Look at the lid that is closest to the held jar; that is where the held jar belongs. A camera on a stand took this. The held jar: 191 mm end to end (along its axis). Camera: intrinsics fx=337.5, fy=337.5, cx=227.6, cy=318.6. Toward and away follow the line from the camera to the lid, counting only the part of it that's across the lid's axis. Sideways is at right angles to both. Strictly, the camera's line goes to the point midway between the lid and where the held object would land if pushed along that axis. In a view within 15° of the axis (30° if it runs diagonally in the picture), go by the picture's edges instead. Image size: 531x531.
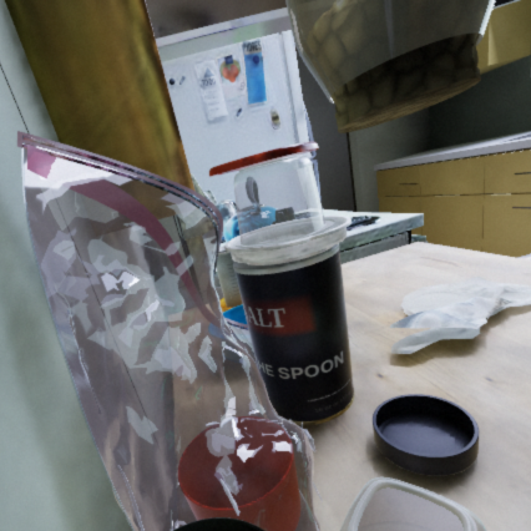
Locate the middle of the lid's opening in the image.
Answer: (422, 422)
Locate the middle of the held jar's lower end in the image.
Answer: (402, 109)
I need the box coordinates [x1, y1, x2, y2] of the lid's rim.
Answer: [376, 395, 474, 454]
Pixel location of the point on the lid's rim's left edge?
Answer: (375, 417)
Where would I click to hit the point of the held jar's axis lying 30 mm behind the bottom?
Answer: (393, 33)
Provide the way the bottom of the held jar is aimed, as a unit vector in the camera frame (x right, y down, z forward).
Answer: [0.27, 0.92, 0.28]
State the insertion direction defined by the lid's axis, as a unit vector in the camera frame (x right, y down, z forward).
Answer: [0.24, 0.90, 0.36]
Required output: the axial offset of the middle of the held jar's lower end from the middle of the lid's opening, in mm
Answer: 195 mm
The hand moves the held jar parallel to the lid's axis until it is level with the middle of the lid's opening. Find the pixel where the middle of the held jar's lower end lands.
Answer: (419, 440)
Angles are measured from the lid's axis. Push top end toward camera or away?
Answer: toward
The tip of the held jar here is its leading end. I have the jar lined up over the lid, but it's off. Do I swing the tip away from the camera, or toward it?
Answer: Away from the camera.
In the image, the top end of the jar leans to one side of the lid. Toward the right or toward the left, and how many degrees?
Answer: Toward the left, 4°
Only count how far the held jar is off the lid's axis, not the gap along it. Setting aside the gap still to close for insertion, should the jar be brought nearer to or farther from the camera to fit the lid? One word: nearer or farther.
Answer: farther
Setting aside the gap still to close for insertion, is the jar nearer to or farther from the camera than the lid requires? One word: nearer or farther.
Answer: nearer
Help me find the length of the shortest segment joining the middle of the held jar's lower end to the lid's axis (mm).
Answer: 19 mm
